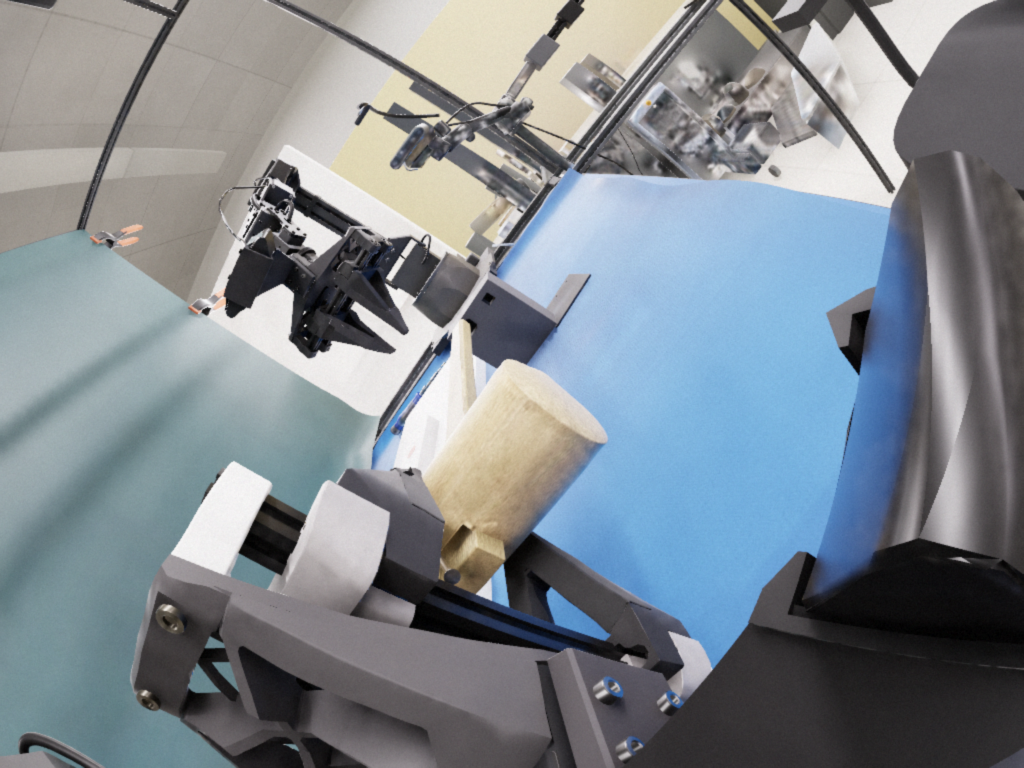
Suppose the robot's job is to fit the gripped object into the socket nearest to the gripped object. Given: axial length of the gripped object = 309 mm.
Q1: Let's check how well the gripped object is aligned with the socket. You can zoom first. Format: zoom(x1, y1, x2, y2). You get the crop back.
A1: zoom(410, 280, 510, 380)
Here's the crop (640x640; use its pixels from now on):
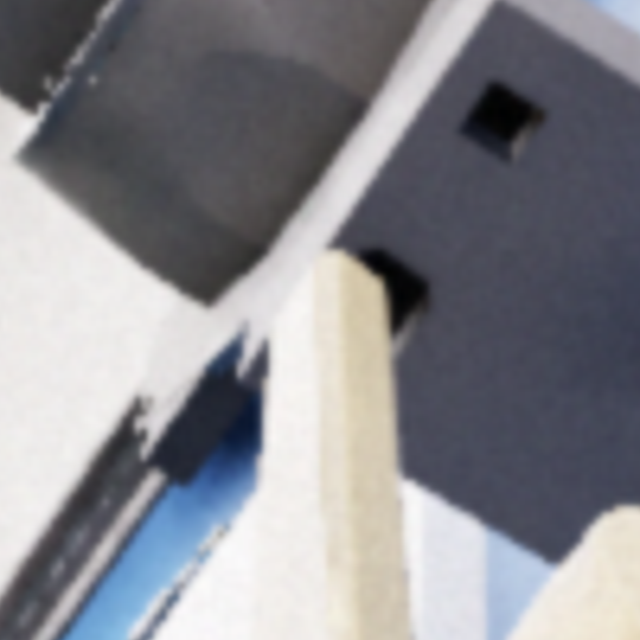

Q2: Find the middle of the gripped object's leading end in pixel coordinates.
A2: x=329, y=312

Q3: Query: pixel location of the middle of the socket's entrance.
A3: x=372, y=313

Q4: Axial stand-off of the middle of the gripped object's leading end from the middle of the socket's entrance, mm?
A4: Unclear at this size: about 0 to 47 mm. A closer look would help.

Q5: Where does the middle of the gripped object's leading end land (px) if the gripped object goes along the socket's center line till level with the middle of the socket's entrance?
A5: x=339, y=252

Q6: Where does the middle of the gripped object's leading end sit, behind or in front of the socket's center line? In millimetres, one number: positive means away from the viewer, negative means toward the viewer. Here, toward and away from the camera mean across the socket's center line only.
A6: -8.8

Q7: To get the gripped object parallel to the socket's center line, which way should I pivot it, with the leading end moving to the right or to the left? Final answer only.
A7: right

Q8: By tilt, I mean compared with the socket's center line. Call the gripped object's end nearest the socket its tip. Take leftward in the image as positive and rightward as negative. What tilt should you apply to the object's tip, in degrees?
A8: -3°

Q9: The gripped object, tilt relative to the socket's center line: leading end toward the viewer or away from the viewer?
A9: away
